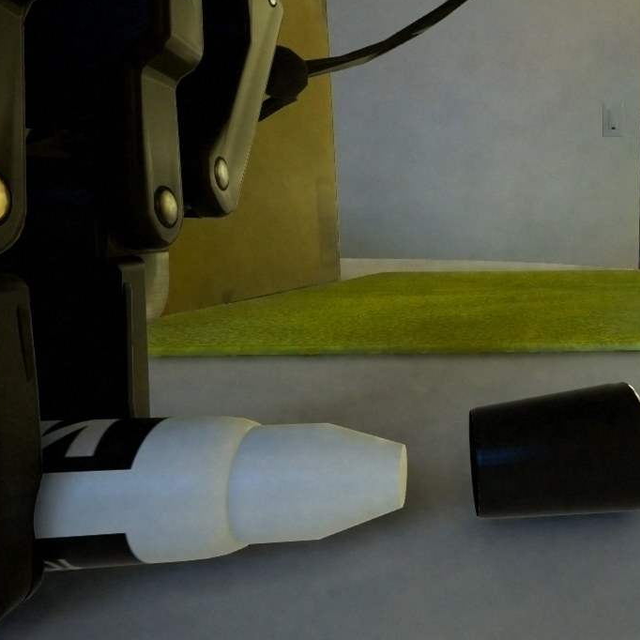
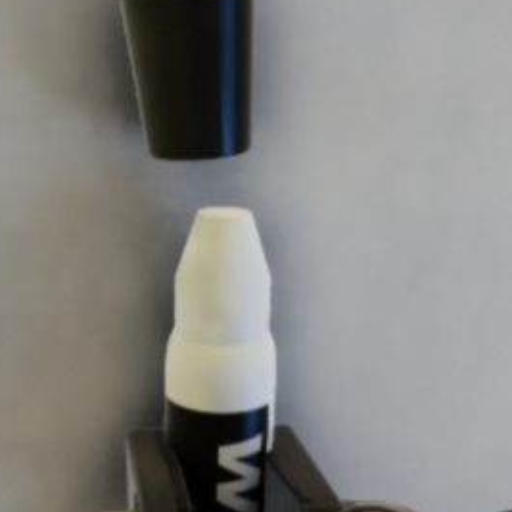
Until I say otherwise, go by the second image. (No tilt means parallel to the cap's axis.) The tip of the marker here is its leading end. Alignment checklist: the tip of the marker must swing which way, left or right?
left
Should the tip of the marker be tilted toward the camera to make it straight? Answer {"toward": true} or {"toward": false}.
{"toward": true}
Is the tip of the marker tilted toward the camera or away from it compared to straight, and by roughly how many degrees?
Away from the camera, 3°
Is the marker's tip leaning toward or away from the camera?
It's leaning away from the camera.
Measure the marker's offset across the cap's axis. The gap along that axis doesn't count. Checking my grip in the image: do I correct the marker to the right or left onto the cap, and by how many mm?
Left, 3 mm
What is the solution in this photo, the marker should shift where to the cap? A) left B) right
A
